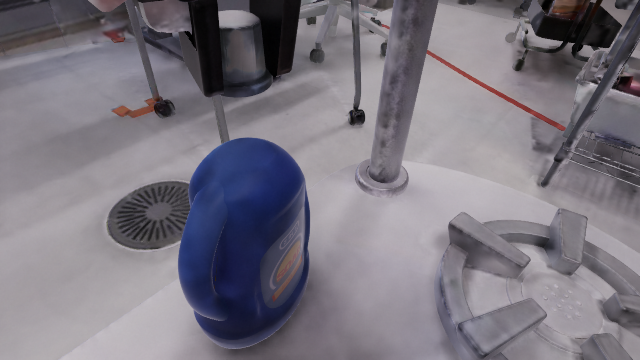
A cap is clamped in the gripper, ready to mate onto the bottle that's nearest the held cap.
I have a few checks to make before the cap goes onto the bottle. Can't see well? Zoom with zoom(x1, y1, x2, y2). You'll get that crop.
zoom(130, 0, 400, 270)
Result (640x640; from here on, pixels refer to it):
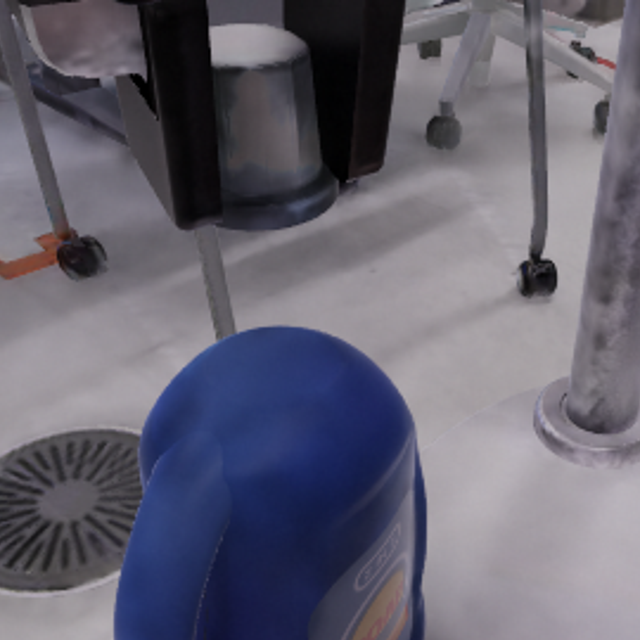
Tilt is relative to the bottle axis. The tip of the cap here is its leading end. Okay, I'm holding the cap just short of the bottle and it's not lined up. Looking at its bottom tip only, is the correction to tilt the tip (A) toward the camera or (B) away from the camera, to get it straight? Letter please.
A
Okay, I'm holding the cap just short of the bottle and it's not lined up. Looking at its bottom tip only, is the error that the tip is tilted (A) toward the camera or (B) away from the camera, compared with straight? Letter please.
B
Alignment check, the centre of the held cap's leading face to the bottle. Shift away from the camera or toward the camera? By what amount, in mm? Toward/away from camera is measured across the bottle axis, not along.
17 mm toward
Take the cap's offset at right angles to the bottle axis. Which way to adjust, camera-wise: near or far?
Near.
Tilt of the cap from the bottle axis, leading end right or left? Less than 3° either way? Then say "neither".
neither
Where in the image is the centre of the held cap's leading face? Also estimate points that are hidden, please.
(259, 193)
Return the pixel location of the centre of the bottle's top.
(271, 363)
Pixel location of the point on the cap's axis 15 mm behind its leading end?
(250, 103)
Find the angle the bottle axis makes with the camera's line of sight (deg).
54.3
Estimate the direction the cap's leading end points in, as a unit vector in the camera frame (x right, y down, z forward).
[-0.06, 0.74, 0.68]
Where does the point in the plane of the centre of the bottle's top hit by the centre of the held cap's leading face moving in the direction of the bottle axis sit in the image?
(271, 310)
